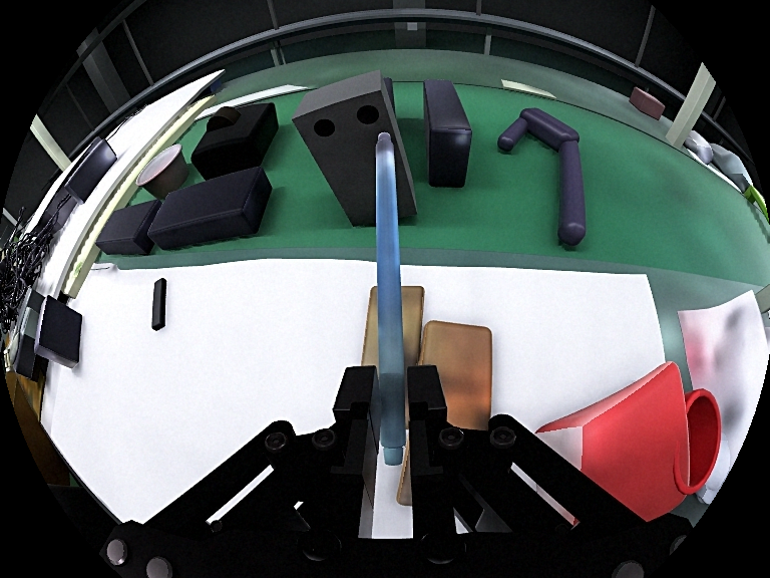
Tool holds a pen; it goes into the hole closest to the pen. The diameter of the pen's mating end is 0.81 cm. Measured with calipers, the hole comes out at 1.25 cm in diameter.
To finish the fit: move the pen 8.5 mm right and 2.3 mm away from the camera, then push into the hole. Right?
No. That move goes the wrong way. Swing the pen's rear end 10 degrees towards the camera, pivoting on its leading end. Shift the pen 8.5 mm left and 2.3 mm away from the camera. Then push it straight in.
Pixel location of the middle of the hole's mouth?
(367, 115)
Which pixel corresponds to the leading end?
(384, 136)
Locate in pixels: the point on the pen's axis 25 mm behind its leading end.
(385, 174)
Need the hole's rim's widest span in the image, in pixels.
22
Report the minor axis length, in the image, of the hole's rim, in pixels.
19
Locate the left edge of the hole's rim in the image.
(356, 115)
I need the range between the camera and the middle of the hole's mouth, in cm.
16.0 cm
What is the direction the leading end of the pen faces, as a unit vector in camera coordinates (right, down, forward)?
[-0.02, -0.95, 0.30]
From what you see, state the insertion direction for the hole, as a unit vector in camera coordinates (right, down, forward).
[-0.02, -0.89, 0.46]
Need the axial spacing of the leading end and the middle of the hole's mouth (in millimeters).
29.5
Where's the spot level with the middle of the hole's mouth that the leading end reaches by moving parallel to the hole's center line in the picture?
(383, 111)
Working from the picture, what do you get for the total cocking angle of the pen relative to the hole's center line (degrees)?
10
